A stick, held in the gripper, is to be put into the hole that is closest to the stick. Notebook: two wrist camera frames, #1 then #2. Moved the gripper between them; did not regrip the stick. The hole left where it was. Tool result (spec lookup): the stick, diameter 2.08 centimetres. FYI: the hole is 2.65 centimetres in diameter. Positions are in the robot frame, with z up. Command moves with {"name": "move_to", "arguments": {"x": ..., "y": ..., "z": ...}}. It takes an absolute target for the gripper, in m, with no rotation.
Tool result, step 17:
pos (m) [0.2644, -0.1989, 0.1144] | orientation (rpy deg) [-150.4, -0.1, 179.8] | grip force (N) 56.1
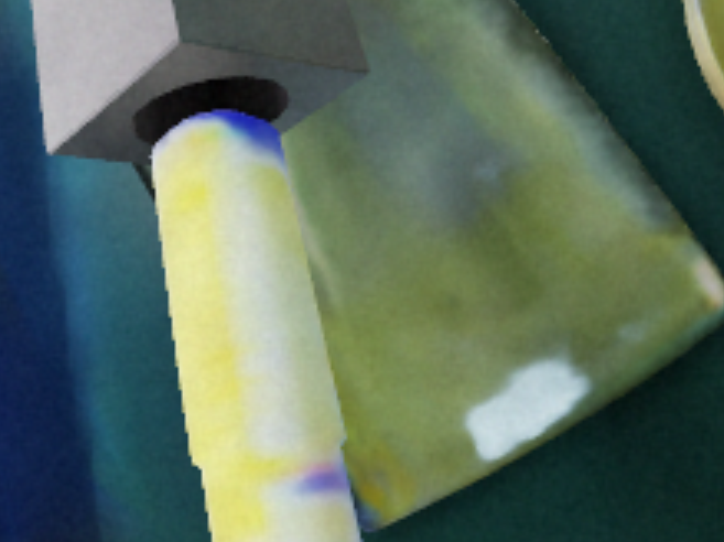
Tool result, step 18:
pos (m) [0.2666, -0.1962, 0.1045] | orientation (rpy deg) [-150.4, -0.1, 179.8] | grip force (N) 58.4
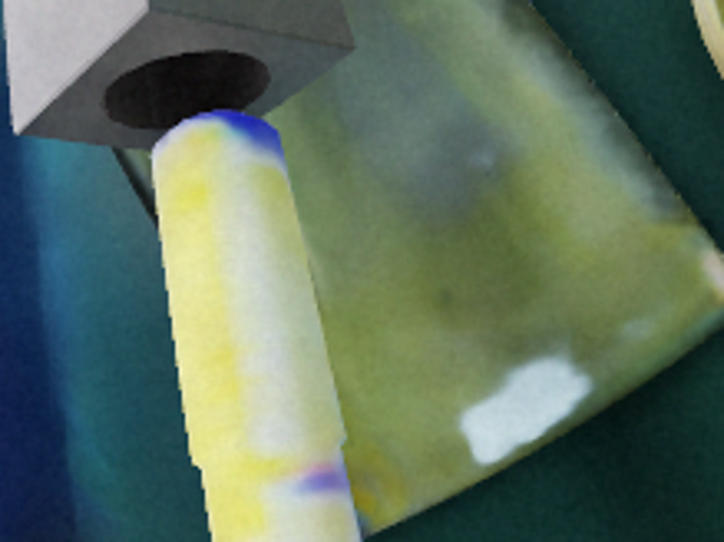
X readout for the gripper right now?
0.2666
